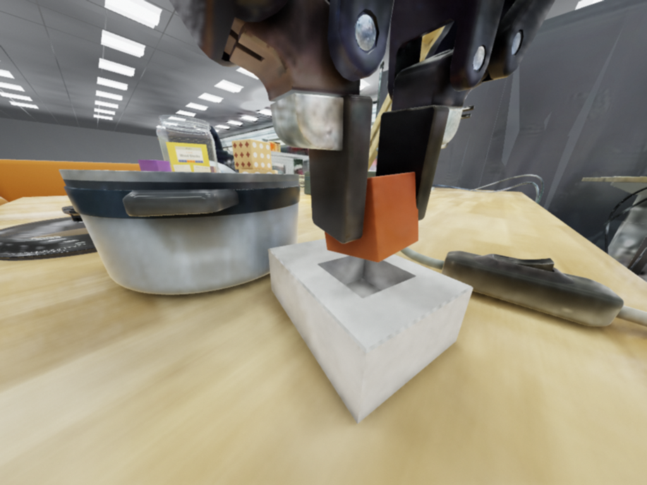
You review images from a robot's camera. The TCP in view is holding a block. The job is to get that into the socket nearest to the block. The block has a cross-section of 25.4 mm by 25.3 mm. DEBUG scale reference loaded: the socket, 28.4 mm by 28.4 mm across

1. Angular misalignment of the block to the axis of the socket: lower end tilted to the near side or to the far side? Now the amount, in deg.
Near side, 1 degree
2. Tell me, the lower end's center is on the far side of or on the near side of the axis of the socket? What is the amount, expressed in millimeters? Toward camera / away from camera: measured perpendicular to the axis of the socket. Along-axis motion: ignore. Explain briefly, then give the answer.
Lower end at (371,246), socket at (364,269)
Gap along the axis ≈ 10.1 mm
Pushed straight in, it lands at (368,268)
Its miss has a component of 1.3 px to the far side
Scale that way ≈ 1.09 px/mm
Offset = 1.3 / 1.09 = 1.2 mm
Final answer: Far side, 1.2 mm
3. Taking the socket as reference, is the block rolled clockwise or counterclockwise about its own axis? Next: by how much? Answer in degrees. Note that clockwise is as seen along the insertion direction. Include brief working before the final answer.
Across its lower end, its midline runs from (348,242) to (401,251)
Matched to the socket, that would run from (350,241) to (398,252)
So it's rolled about 7° counterclockwise
Final answer: Counterclockwise, 7 degrees
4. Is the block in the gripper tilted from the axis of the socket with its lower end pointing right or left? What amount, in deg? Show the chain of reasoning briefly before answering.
Lower end at (371,246)
20 mm back along its center line: (367,194)
If it were straight, that would be at (376,194)
The difference has a component of 9.8 px left
At about 2.82 px/mm, that's 9.8 / 2.82 = 3.5 mm
Its top leans asin(3.5 / 20) = 10° that way, so its lower end points right
Final answer: Right, 10 degrees
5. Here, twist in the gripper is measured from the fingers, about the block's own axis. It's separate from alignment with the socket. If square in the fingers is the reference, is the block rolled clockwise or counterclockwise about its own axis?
Counterclockwise
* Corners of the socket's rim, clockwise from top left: (316,263), (365,251), (416,276), (362,298)
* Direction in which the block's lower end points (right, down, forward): [0.14, 0.95, 0.26]
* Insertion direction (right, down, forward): [-0.02, 0.94, 0.33]
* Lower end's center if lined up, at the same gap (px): (366,246)
